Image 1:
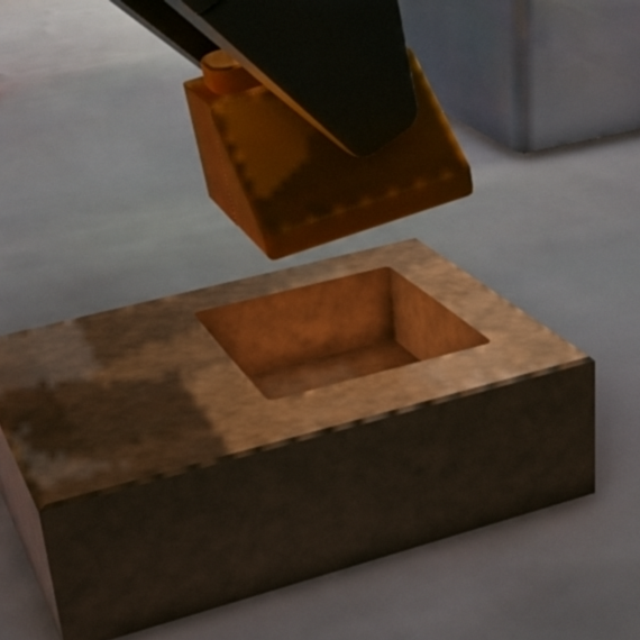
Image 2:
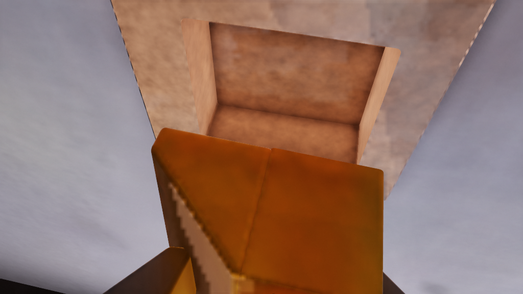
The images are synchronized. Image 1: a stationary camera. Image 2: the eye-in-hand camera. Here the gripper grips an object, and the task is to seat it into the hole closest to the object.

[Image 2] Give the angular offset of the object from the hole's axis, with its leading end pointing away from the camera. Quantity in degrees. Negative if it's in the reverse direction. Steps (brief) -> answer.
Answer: If it were straight, the object would be seen about 63° from end-on
It's seen about 57° from end-on
Its back end leans 63 - 57 = 6° nearer to the camera, so its leading end points further from the camera
Answer: 6
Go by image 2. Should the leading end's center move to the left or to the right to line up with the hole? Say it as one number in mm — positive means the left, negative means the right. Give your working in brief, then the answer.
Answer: Leading end at (262, 209), hole at (281, 108)
Gap along the axis ≈ 21.4 mm
Pushed straight in, it lands at (283, 114)
Its miss has a component of 2.8 px to the right
Scale that way ≈ 5.07 px/mm
Offset = 2.8 / 5.07 = 0.6 mm
Answer: 0.6
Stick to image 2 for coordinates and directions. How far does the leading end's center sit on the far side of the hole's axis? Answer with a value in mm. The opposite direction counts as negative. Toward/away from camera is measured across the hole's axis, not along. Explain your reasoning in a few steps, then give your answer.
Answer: Image 2: leading end at (262, 209), hole at (281, 108)
Image 1: leading end at (334, 195), hole at (335, 327)
Let g be the gap along the axis, d the offset away from image 2's camera, and s the offset to the right in image 2
s ≈ 0.6 mm
In image 2 it looks 17.3 mm out along the axis: 0.75 g + 0.66 d = 17.3
In image 1 it looks 1.6 mm across the axis (right is positive): 0.96 d - 0.28 s = 1.6
Solving: g = 21.4 mm, d = 1.8 mm
Answer: 1.8
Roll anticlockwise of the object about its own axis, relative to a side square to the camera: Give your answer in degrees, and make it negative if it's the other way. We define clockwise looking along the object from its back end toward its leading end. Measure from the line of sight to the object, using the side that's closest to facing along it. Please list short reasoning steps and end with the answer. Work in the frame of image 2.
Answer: Across its leading end, its midline runs from (171, 189) to (356, 229)
Square to the camera, that would run from (171, 186) to (354, 232)
So it's rolled about 3° anticlockwise
Answer: 3
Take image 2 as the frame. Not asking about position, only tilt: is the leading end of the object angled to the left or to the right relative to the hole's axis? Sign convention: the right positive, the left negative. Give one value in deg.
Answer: 1
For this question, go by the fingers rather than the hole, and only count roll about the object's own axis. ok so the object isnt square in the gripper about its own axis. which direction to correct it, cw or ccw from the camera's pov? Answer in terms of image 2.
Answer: ccw
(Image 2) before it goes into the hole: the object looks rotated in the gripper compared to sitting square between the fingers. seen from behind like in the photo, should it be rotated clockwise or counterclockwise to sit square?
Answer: counterclockwise
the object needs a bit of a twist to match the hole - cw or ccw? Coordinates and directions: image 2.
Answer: ccw
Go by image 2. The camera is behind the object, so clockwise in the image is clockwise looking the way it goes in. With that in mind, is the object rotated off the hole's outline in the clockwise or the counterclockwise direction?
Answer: It's rotated off in the clockwise direction.
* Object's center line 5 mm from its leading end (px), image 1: (328, 165)
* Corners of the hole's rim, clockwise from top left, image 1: (191, 313), (390, 265), (493, 342), (268, 401)
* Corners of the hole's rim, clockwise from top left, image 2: (179, 17), (402, 48), (355, 173), (202, 147)
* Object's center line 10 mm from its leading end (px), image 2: (249, 263)
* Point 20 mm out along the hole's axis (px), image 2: (261, 196)
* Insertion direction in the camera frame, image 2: [0.19, -0.79, 0.58]
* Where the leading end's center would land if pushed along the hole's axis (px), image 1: (345, 323)
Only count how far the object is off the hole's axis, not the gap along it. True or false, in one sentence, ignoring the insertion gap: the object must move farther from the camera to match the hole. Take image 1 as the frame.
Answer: False, it must not move farther from the camera.
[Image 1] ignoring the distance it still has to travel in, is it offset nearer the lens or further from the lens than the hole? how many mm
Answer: further from the lens, 1.1 mm
